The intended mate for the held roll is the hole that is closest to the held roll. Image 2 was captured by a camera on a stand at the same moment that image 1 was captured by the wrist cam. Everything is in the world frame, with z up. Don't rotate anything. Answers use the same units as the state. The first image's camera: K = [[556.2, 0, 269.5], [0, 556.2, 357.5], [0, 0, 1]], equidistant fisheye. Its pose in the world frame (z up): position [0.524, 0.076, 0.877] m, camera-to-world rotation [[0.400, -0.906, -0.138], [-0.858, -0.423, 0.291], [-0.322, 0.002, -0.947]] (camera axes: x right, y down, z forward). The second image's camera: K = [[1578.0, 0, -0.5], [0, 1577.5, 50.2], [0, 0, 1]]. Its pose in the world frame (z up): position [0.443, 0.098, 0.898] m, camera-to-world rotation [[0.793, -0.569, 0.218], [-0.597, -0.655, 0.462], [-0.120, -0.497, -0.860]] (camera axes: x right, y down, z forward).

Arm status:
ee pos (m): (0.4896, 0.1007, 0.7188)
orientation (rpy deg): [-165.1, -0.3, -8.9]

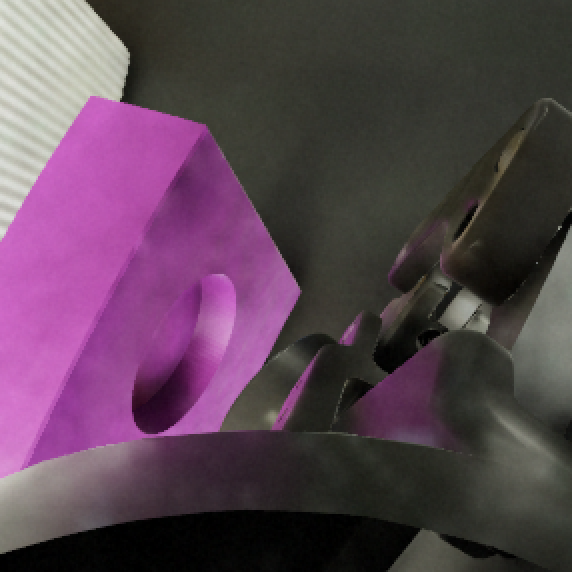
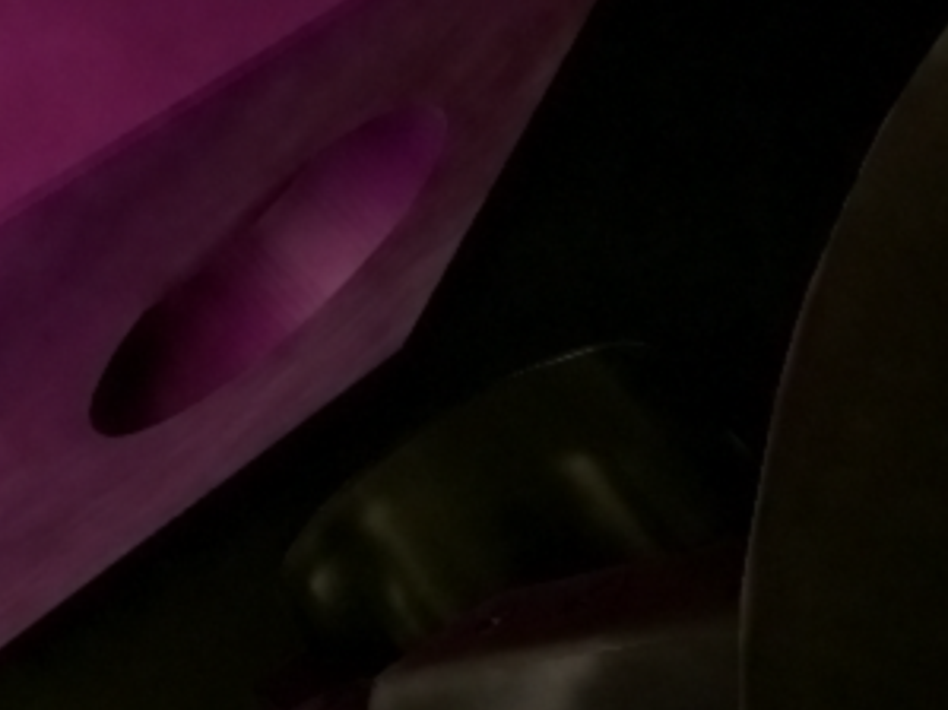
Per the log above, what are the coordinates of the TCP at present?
(0.4896, 0.1007, 0.7188)
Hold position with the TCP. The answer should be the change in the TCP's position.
(0.0000, 0.0000, 0.0000)
